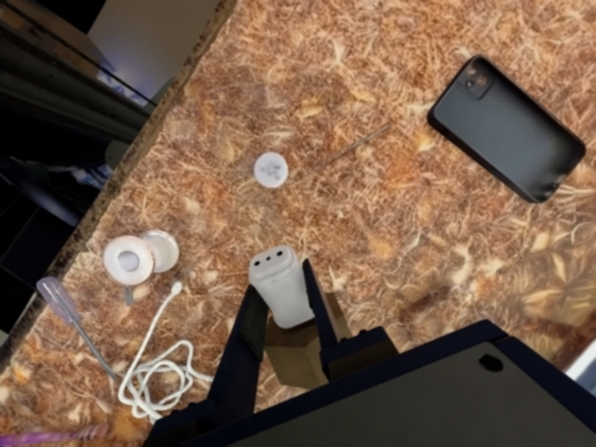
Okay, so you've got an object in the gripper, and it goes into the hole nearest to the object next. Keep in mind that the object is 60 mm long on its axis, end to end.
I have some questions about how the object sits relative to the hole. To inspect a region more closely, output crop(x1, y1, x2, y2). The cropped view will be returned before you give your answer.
crop(240, 220, 380, 360)
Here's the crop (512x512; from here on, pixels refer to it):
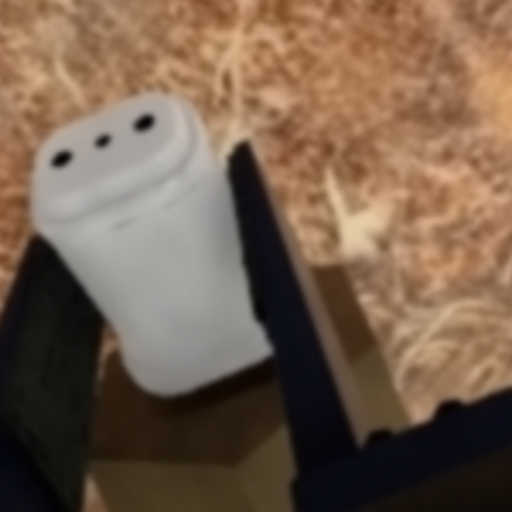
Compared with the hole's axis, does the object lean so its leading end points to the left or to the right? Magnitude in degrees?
6 degrees right
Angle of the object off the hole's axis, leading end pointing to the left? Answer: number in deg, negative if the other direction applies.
-6
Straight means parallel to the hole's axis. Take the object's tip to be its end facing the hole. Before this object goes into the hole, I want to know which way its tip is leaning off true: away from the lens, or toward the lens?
Away from the lens
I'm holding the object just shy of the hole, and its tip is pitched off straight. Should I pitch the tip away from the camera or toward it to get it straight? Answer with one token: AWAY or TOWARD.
TOWARD
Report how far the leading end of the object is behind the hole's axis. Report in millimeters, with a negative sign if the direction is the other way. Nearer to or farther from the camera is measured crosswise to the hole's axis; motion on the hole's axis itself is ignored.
-0.2
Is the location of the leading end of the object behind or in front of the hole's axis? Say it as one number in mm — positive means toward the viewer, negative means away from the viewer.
0.2
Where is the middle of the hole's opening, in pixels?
(225, 349)
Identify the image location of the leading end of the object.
(210, 313)
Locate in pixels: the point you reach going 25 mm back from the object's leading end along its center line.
(170, 248)
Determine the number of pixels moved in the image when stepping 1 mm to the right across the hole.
4.2
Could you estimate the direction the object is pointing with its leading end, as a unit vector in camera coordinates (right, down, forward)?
[0.36, 0.79, 0.50]
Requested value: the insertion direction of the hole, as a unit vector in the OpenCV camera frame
[0.37, 0.92, 0.10]
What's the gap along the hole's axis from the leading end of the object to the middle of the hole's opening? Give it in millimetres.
9.8 mm
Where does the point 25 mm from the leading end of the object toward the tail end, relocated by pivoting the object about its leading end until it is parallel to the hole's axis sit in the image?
(171, 220)
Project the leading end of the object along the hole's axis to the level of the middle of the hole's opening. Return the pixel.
(226, 349)
